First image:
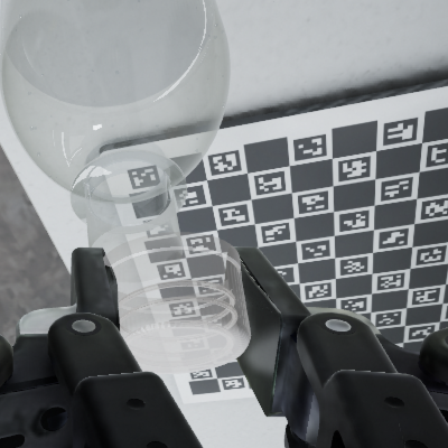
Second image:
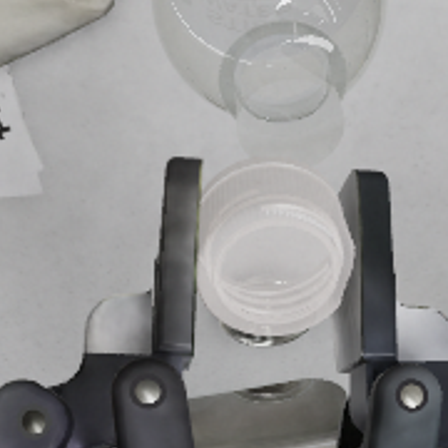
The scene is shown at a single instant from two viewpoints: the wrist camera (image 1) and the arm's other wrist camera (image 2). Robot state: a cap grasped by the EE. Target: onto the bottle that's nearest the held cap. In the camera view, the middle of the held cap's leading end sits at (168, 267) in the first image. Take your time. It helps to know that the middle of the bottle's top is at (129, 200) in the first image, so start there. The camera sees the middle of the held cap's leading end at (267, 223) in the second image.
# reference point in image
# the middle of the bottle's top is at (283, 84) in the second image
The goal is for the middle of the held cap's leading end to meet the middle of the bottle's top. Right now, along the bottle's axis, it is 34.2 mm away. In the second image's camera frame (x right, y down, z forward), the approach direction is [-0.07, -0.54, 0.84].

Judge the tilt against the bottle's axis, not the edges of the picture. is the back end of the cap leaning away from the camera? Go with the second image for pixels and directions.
no

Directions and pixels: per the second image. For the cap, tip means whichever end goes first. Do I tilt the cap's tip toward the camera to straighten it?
Yes.

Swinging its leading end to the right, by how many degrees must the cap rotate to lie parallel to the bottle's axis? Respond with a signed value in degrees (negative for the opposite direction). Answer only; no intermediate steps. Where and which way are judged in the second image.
3

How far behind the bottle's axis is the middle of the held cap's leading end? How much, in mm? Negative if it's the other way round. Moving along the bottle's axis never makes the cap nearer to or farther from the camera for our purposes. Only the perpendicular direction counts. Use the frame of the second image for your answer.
13
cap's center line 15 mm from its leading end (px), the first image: (175, 330)
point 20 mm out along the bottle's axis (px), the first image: (136, 258)
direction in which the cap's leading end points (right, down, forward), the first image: [0.00, -0.85, 0.53]
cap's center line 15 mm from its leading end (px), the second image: (274, 263)
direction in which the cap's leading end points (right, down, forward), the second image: [-0.09, -0.37, 0.92]
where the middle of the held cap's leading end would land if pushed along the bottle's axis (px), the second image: (259, 133)
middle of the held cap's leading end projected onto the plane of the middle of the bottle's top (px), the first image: (150, 161)

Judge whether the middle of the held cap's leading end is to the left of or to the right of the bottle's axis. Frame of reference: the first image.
right
